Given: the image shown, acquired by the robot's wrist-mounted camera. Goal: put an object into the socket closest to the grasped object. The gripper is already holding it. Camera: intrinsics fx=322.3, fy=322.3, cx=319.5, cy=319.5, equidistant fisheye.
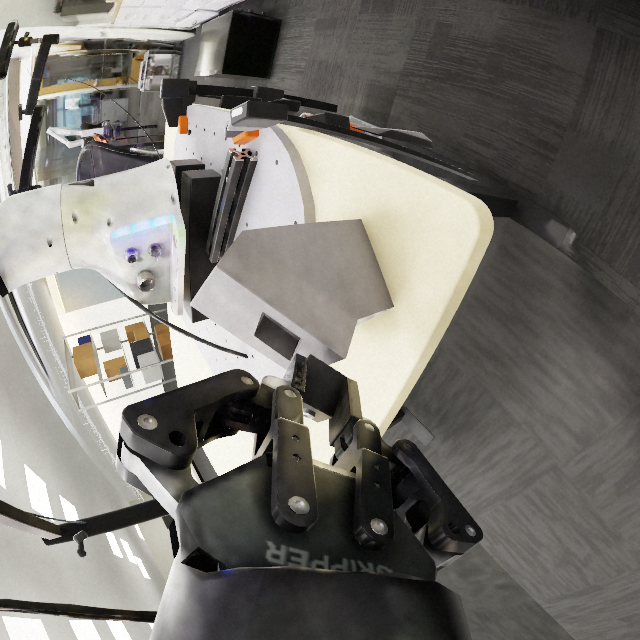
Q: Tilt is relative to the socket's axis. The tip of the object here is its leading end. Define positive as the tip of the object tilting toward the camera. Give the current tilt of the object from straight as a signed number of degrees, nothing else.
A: 6

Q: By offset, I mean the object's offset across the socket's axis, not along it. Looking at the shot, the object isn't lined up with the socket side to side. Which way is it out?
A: Right

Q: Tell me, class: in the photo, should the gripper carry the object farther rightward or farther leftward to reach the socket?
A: It should carry it farther leftward.

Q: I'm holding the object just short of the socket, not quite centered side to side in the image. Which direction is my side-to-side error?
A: Rightward.
